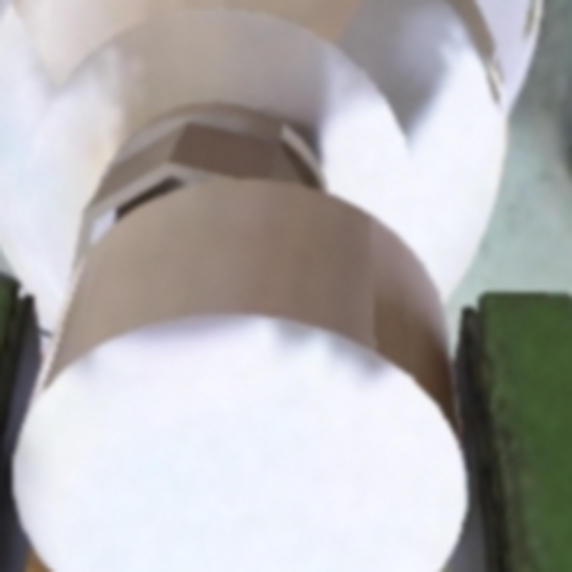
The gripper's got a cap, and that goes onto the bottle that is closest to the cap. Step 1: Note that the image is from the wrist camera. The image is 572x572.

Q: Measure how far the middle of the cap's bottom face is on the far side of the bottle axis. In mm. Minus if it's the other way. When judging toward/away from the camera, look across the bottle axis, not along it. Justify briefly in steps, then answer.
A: Leading end at (254, 346), bottle at (192, 287)
Gap along the axis ≈ 25.8 mm
Pushed straight on, it lands at (271, 242)
Its miss has a component of 62.2 px closer to the camera
Scale that way ≈ 8.85 px/mm
Offset = 62.2 / 8.85 = 7.0 mm
Final answer: -7.0
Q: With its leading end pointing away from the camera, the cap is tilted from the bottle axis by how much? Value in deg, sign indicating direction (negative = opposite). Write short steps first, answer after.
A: If it were straight, the cap would be seen about 25° from end-on
It's seen about 37° from end-on
Its rear end leans 37 - 25 = 12° farther from the camera, so its leading end points closer to the camera
Final answer: -12
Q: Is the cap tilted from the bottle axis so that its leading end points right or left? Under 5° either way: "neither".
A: neither
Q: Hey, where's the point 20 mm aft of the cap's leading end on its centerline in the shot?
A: (238, 514)
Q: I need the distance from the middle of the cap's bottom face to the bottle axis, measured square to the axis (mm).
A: 9.9 mm
